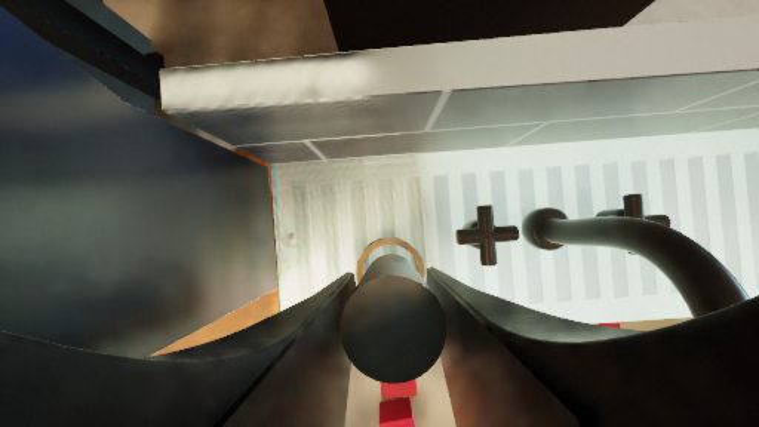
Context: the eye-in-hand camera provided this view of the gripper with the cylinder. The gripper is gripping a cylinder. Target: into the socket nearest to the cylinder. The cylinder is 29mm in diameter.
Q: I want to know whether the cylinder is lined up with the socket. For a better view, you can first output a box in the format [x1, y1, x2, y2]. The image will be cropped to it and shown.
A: [310, 230, 480, 400]
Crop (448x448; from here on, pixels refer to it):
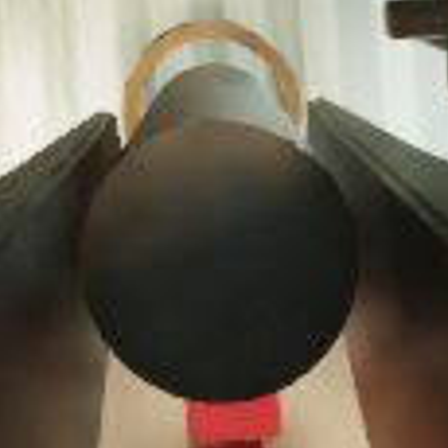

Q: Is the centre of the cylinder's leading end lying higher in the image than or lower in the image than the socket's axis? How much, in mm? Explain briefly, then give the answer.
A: Leading end at (214, 132), socket at (212, 112)
Gap along the axis ≈ 9.1 mm
Pushed straight in, it lands at (212, 123)
Its miss has a component of 11.2 px down in the image
Scale that way ≈ 4.48 px/mm
Offset = 11.2 / 4.48 = 2.5 mm
So: Lower, 2.5 mm

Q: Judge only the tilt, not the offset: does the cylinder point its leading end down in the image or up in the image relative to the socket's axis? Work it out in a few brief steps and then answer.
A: Leading end at (214, 132)
50 mm back along its center line: (215, 181)
If it were straight, that would be at (226, 198)
The difference has a component of 16.8 px up in the image
At about 6.67 px/mm, that's 16.8 / 6.67 = 2.5 mm
Its back end leans asin(2.5 / 50) = 3° that way, so its leading end points down in the image
So: Down

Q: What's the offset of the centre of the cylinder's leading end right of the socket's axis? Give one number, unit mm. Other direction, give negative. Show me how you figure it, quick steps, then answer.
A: Leading end at (214, 132), socket at (212, 112)
Gap along the axis ≈ 9.1 mm
Pushed straight in, it lands at (212, 123)
Its miss has a component of 0.6 px right
Scale that way ≈ 4.47 px/mm
Offset = 0.6 / 4.47 = 0.1 mm
So: 0.1

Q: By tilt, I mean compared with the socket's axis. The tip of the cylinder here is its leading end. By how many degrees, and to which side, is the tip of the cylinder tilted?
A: 2° to the right
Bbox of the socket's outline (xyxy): [139, 39, 284, 185]
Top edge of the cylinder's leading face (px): (214, 63)
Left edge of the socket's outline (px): (138, 112)
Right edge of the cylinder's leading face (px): (282, 132)
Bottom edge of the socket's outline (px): (212, 186)
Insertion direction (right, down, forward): [0.00, 0.02, 1.00]
